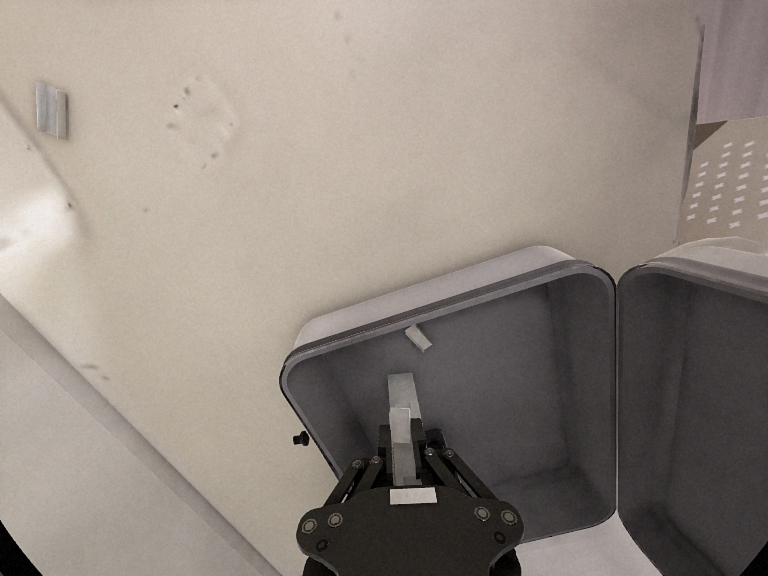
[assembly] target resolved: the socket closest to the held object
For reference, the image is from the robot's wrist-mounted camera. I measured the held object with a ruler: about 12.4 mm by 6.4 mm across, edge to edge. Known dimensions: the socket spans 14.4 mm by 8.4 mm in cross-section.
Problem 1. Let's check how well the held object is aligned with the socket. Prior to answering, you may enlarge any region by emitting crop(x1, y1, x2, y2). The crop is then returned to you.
crop(310, 370, 450, 510)
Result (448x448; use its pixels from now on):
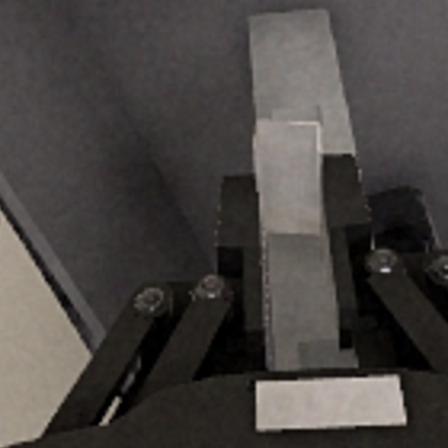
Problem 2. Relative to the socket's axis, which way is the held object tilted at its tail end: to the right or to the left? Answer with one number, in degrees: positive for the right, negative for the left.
1
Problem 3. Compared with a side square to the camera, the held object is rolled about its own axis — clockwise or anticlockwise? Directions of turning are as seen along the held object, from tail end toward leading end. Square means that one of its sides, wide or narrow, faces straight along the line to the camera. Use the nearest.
Clockwise
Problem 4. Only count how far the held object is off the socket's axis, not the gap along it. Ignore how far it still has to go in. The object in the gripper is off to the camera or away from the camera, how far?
To the camera, 3 mm.
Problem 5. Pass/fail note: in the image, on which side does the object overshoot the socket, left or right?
Left
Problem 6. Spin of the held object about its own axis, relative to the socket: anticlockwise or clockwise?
Clockwise
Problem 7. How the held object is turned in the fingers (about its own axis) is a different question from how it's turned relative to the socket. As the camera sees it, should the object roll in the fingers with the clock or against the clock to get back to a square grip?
against the clock
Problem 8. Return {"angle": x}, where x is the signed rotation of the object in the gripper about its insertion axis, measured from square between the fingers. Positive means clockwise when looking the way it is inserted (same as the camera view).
{"angle": 8}
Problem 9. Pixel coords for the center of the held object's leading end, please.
[293, 245]
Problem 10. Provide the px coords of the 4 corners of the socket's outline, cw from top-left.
[296, 342], [358, 336], [364, 373], [300, 380]
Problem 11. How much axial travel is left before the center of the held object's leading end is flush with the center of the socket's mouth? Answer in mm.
43 mm
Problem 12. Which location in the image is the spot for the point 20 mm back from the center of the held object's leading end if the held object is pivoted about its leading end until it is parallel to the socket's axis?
[288, 177]
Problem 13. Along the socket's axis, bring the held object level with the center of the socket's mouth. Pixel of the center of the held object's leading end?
[302, 374]
